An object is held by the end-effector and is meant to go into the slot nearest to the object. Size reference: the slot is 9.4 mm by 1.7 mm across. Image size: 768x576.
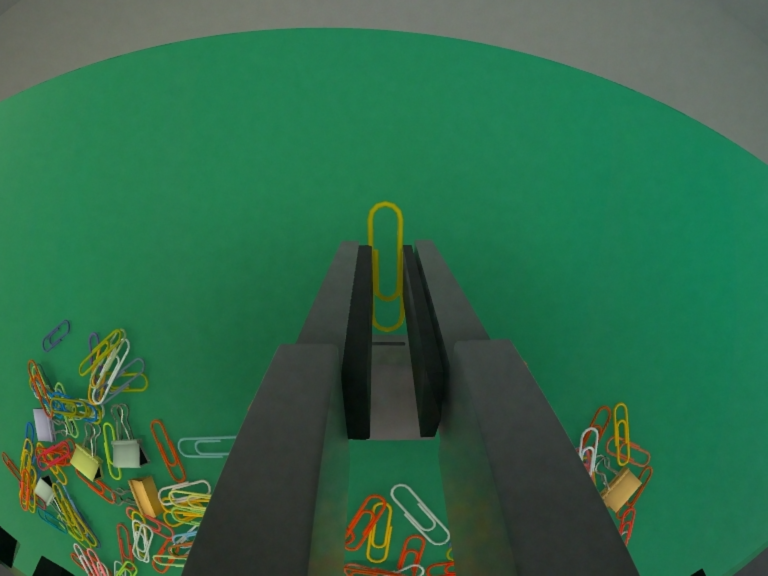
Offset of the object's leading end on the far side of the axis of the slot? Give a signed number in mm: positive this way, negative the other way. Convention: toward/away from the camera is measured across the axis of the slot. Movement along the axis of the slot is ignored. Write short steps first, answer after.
Leading end at (387, 331), slot at (388, 343)
Gap along the axis ≈ 5.3 mm
Pushed straight in, it lands at (386, 349)
Its miss has a component of 5.8 px towards the camera
Scale that way ≈ 2.07 px/mm
Offset = 5.8 / 2.07 = 2.8 mm
So: -2.8
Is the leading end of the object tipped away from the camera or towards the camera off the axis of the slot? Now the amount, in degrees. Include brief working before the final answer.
If it were straight, the object would be seen about 59° from end-on
It's seen about 59° from end-on
Its back end leans 59 - 59 = 0°
So: 0°
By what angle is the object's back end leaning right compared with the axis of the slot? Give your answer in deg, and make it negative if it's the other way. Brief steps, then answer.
Leading end at (387, 331)
30 mm back along its center line: (387, 213)
If it were straight, that would be at (389, 213)
The difference has a component of 1.4 px left
At about 4.56 px/mm, that's 1.4 / 4.56 = 0.3 mm
Its back end leans asin(0.3 / 30) = 1° that way, so its leading end points right
So: -1
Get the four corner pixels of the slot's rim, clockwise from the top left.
(370, 341), (405, 342), (405, 345), (370, 345)
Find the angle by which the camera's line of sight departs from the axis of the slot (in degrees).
57°
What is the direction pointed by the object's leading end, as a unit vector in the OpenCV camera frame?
[0.00, 0.91, 0.41]
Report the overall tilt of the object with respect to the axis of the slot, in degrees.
1°
